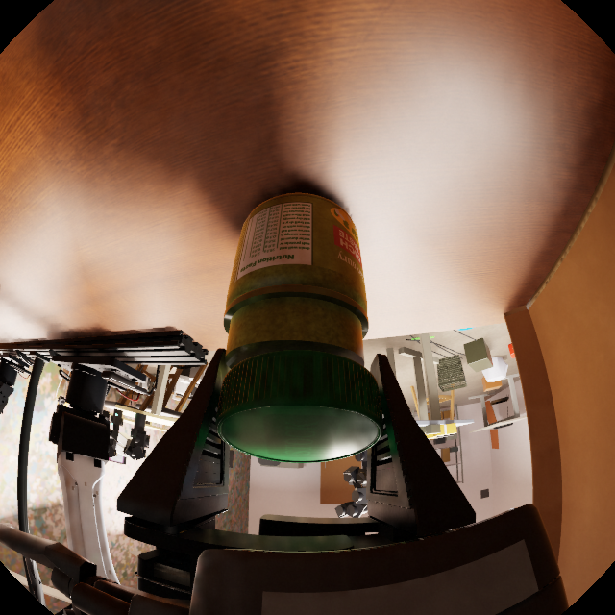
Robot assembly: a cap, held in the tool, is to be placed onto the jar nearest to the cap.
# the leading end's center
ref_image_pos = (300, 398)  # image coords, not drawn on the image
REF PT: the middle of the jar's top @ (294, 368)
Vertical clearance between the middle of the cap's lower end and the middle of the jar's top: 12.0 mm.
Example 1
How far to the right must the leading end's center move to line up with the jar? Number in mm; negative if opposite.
-2.6

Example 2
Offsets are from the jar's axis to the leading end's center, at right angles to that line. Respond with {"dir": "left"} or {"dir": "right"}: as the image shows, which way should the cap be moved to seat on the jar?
{"dir": "left"}

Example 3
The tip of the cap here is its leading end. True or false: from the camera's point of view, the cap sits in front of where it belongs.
False

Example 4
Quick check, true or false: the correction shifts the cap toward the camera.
True

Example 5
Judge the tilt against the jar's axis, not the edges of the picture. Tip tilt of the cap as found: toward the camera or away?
As found, the tip is tilted 17.7° away from the camera.

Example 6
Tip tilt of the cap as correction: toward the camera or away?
As correction, the tip should be tilted 17.7° toward the camera.
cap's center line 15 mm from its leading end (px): (299, 430)
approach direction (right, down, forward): [0.02, -0.86, 0.51]
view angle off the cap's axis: 60.8°
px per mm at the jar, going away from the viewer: 0.7
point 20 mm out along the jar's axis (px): (293, 414)
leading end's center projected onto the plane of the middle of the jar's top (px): (300, 372)
